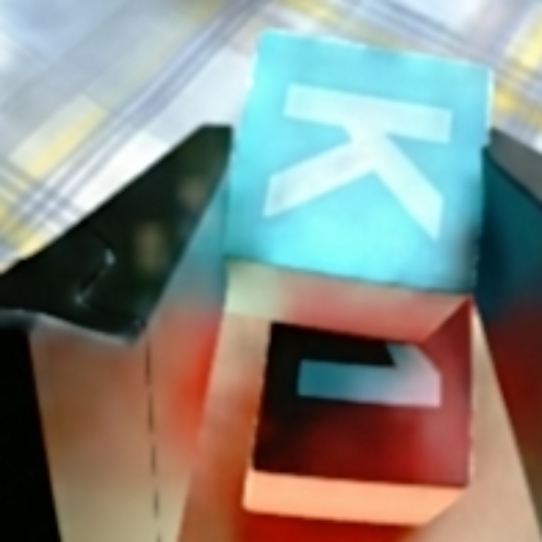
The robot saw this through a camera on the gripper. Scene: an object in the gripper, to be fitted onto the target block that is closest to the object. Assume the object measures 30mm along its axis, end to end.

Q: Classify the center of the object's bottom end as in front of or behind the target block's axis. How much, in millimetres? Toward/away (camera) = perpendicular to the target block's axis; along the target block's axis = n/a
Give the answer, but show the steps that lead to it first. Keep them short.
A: Bottom at x=337, y=232, target block at x=369, y=381
Gap along the axis ≈ 4.0 mm
Pushed straight on, it lands at x=334, y=245
Its miss has a component of 121.3 px away from the viewer
Scale that way ≈ 6.34 px/mm
Offset = 121.3 / 6.34 = 19.1 mm
Answer: 19.1 mm behind

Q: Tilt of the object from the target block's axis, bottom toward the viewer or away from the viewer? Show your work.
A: If it were straight, the object would be seen about 28° from end-on
It's seen about 18° from end-on
Its top leans 28 - 18 = 10° toward the viewer, so its bottom points away from the viewer
Answer: Away

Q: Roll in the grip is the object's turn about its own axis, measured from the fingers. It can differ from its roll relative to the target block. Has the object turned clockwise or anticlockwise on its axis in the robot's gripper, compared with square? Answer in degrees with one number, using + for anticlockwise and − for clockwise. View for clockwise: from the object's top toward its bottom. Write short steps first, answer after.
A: Across its bottom, its midline runs from x=238, y=215 to x=434, y=248
Square in the fingers, that would run from x=236, y=231 to x=435, y=232
So it's rolled about 10° clockwise
Answer: -10

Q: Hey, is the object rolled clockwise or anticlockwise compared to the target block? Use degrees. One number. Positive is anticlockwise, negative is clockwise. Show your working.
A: Across its bottom, its midline runs from x=238, y=215 to x=434, y=248
Matched to the target block, that would run from x=237, y=221 to x=435, y=241
So it's rolled about 4° clockwise
Answer: -4
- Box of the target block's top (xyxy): [247, 276, 475, 489]
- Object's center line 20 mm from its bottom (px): x=352, y=186
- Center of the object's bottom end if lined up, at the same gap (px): x=373, y=372
